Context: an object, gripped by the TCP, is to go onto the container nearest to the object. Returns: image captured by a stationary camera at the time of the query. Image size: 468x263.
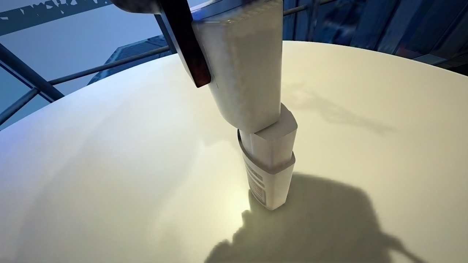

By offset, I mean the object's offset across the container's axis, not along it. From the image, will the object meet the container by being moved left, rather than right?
No
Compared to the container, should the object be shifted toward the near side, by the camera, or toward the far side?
Toward the near side, 6.7 mm.
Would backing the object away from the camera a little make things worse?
Yes
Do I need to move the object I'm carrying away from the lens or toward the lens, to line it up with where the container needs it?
I need to move it toward the lens.
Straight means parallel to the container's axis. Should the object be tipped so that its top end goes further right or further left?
right
